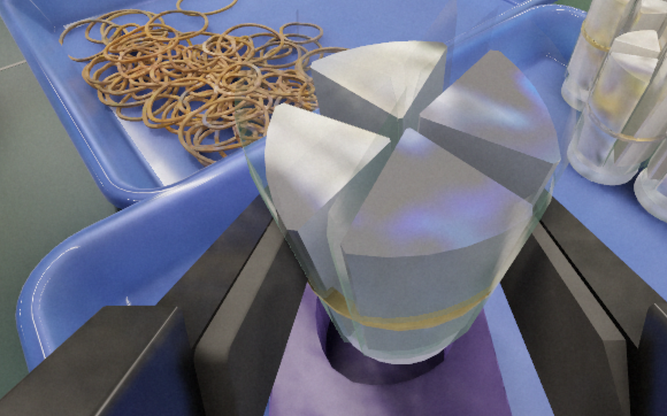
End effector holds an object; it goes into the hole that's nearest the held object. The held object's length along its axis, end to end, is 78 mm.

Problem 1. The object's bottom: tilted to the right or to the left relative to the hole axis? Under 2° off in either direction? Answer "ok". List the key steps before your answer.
Bottom at [399, 294]
50 mm back along its center line: [402, 197]
If it were straight, that would be at [409, 177]
The difference has a component of 5.9 px to the left
At about 5.57 px/mm, that's 5.9 / 5.57 = 1.1 mm
Its top leans asin(1.1 / 50) = 1° that way, so its bottom points to the right
So: ok
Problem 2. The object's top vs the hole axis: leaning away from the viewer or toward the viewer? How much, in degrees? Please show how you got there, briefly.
If it were straight, the object would be seen about 25° from end-on
It's seen about 19° from end-on
Its top leans 25 - 19 = 6° toward the viewer, so its bottom points away from the viewer
So: toward, 6°
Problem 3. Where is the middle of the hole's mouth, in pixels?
[385, 310]
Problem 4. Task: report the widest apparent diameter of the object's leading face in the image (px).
133 px
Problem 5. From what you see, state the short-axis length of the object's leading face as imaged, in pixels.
129 px
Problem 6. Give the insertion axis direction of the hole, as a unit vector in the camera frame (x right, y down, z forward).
[-0.02, 0.64, 0.77]
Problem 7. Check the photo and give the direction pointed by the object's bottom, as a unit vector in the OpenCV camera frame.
[0.01, 0.56, 0.83]
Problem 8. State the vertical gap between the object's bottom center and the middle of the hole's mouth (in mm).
9.5 mm
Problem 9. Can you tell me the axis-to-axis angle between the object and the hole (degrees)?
5°
